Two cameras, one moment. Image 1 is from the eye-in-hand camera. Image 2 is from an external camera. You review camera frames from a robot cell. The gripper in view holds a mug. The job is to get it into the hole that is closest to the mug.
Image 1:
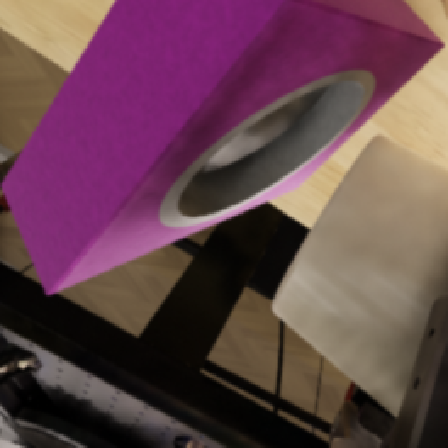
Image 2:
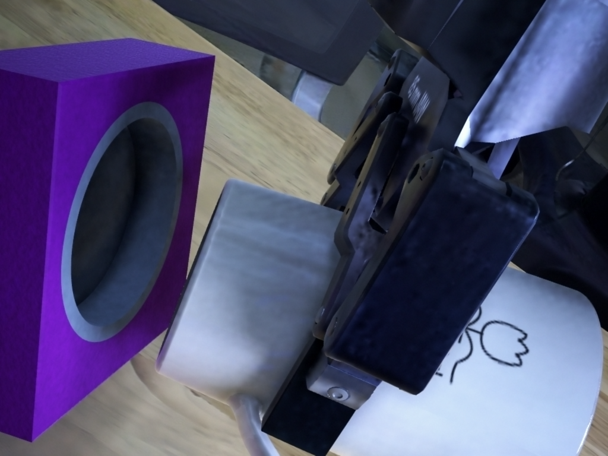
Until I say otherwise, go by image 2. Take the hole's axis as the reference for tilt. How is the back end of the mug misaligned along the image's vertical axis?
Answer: Tilted down
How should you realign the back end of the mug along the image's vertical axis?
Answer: Tilt it up
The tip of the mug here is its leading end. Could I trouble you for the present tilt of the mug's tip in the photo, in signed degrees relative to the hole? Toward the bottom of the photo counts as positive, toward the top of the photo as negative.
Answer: -6°
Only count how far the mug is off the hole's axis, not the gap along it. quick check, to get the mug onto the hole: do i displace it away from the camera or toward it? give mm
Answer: away from the camera, 2.0 mm
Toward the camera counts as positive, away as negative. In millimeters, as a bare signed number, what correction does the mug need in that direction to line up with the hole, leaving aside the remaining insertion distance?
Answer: -2.0
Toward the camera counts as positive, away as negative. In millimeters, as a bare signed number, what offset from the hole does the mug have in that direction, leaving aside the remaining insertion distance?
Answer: 2.0
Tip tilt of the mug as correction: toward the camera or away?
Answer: As correction, the tip should be tilted 21° away from the camera.
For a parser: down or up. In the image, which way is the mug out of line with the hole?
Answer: down
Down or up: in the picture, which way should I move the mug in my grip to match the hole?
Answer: up
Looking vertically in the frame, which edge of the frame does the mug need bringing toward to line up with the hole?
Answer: The top edge
